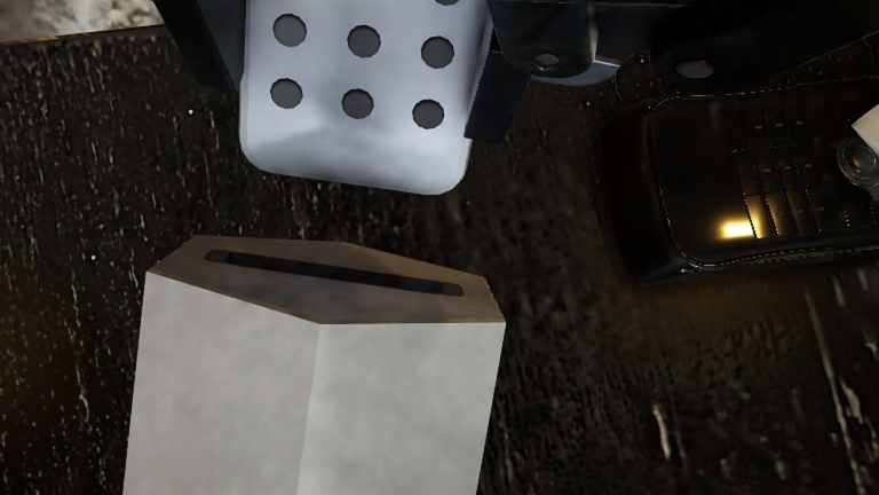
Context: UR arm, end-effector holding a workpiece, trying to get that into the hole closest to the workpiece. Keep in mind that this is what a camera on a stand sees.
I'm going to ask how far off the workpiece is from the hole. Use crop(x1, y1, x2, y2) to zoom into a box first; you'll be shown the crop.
crop(180, 0, 630, 450)
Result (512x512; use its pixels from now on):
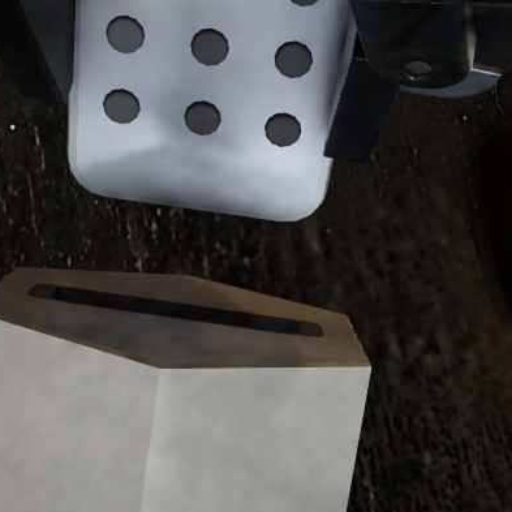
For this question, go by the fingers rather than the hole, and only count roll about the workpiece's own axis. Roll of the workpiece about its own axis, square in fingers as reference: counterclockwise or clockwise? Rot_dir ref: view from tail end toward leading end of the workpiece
Counterclockwise
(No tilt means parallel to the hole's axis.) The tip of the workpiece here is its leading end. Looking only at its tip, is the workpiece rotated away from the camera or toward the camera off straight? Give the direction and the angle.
Away from the camera, 24°
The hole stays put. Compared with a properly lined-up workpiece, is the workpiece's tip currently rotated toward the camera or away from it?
The tip is rotated 24° away from the camera.
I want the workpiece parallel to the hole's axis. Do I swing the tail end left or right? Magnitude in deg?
Right, 2 deg
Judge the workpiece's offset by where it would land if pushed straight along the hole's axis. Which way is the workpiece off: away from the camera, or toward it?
toward
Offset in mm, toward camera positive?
1.9 mm
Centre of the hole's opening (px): (178, 310)
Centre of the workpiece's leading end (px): (196, 199)
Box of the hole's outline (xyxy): [49, 287, 301, 332]
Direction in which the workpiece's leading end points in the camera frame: [-0.14, 0.82, 0.56]
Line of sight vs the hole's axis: 78 deg
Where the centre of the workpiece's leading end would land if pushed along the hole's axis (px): (180, 312)
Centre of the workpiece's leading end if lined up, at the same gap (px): (194, 198)
